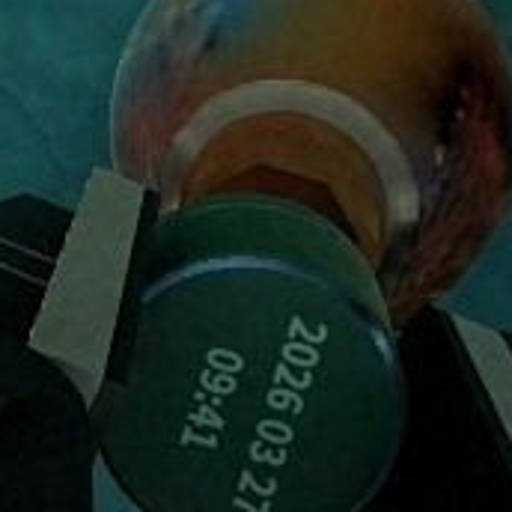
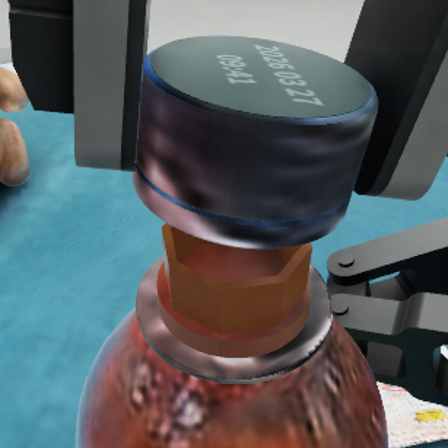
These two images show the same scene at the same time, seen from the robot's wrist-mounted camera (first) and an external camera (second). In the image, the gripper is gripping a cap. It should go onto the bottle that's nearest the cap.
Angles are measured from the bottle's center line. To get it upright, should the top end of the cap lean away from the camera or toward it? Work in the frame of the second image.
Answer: toward
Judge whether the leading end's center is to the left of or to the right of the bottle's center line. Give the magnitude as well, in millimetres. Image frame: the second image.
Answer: 0.4 mm right
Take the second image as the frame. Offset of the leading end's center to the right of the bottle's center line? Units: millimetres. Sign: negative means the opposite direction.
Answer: 0.4
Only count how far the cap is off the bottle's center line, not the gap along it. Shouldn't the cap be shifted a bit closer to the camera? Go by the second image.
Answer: No
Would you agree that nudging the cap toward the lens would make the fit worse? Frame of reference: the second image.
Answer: Yes
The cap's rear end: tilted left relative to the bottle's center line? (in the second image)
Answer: No
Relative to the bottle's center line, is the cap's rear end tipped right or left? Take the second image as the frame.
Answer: Right
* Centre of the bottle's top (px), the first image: (271, 250)
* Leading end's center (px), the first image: (243, 328)
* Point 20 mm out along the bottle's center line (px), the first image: (249, 330)
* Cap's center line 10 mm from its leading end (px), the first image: (244, 377)
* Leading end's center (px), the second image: (239, 183)
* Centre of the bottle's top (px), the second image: (234, 235)
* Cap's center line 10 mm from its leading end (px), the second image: (252, 114)
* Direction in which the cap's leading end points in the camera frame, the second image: [-0.11, 0.81, 0.57]
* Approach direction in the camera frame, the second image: [0.02, 0.78, 0.62]
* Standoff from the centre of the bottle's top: 12.4 mm
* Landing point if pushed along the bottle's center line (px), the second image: (236, 251)
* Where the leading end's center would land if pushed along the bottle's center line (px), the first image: (258, 278)
